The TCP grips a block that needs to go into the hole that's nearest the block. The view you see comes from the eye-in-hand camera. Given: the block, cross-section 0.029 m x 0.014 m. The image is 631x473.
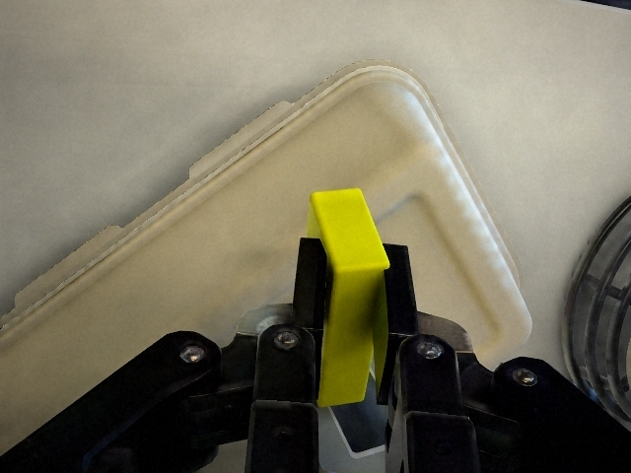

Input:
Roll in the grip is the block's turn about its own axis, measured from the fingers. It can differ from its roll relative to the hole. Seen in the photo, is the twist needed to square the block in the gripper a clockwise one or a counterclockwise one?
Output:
It's a clockwise twist.
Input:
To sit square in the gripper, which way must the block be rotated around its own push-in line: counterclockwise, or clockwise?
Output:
It must be rotated clockwise, by 15 degrees.
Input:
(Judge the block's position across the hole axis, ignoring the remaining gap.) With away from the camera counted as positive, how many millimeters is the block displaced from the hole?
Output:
10.0 mm
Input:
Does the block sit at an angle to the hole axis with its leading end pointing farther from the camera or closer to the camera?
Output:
Farther
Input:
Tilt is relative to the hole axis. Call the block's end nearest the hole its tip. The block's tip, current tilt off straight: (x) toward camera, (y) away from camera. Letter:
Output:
y
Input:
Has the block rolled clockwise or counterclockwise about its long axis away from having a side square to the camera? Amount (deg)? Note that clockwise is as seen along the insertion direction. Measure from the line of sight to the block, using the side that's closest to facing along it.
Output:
19° counterclockwise
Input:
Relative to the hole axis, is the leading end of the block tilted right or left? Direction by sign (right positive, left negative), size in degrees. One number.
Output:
0
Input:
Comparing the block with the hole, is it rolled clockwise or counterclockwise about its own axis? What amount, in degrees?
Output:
9° clockwise
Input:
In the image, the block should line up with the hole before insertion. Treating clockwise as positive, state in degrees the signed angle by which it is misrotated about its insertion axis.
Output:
+9°
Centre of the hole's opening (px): [357, 402]
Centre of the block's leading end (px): [330, 365]
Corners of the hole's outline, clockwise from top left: [312, 369], [361, 356], [406, 437], [353, 454]
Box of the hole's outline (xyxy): [312, 356, 406, 454]
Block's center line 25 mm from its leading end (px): [337, 312]
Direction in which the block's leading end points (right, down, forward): [-0.07, 0.72, 0.69]
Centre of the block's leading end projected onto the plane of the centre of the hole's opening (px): [329, 370]
